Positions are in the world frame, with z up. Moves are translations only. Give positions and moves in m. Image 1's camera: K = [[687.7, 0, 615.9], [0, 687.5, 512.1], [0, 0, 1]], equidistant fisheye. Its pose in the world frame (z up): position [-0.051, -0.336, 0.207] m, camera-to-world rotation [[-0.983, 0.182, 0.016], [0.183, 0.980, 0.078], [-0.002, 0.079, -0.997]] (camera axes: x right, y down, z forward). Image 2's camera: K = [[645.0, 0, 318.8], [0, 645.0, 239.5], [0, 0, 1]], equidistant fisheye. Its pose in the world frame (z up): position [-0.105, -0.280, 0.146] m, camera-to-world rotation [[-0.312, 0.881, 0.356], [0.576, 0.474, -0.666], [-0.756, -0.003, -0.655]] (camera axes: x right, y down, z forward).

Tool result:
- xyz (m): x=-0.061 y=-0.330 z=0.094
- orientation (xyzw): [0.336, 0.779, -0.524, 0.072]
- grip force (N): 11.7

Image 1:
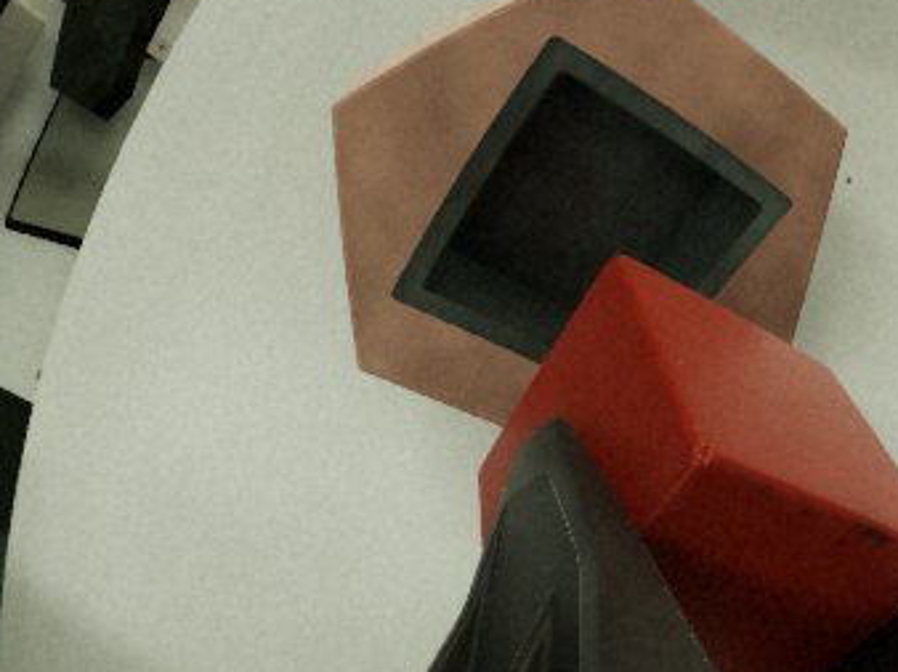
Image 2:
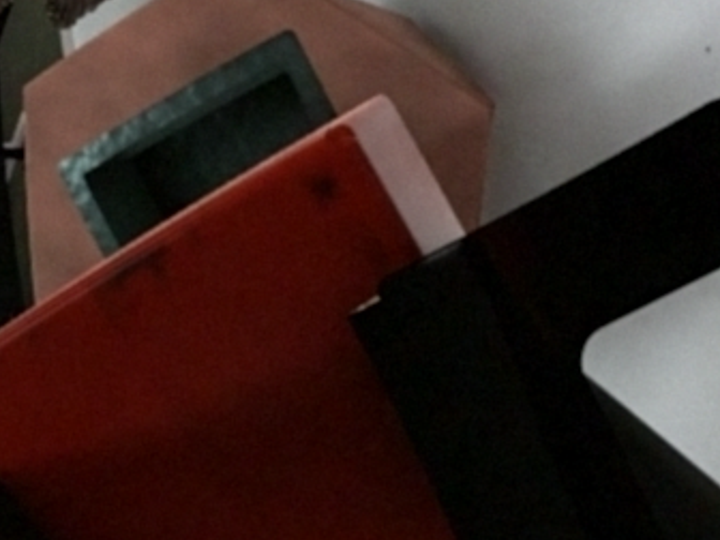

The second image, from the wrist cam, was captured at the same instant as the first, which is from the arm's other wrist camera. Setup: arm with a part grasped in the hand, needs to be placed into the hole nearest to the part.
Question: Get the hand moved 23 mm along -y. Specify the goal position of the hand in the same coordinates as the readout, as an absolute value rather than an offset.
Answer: x=-0.061 y=-0.353 z=0.094

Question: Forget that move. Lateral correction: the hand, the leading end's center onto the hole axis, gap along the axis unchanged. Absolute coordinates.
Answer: x=-0.058 y=-0.348 z=0.110
